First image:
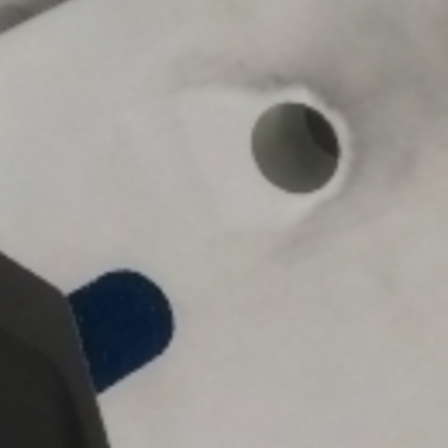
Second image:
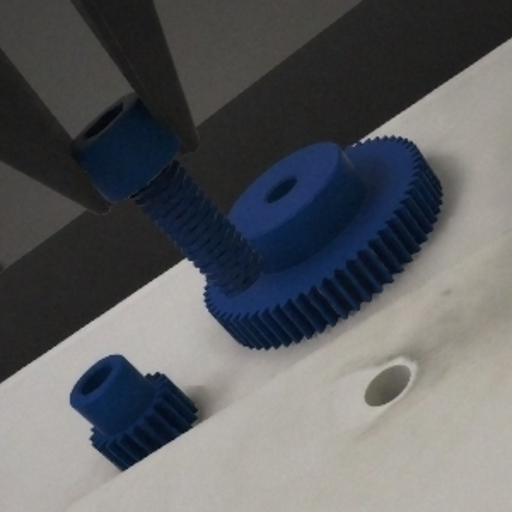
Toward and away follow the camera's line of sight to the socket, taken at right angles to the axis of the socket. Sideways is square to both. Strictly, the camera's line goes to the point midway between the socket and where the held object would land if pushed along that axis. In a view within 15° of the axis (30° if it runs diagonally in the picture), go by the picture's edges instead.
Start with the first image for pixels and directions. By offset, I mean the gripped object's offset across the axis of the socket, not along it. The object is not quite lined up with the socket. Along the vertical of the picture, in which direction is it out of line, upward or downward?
Downward
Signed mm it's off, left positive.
1 mm
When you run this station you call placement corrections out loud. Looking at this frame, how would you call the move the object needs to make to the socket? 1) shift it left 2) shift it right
2
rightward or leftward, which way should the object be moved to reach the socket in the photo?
rightward
